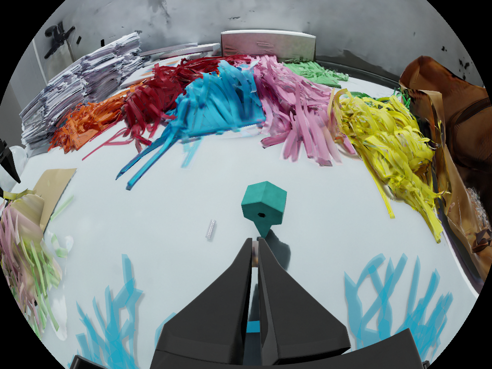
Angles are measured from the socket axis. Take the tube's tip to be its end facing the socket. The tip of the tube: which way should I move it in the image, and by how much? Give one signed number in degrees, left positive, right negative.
-15°
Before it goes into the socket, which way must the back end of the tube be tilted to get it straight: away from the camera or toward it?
The back end must be tilted 9° toward the camera.
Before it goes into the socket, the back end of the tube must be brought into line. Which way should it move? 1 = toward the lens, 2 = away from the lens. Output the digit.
1
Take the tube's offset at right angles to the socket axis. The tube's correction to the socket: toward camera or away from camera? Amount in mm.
Toward camera, 6.7 mm.
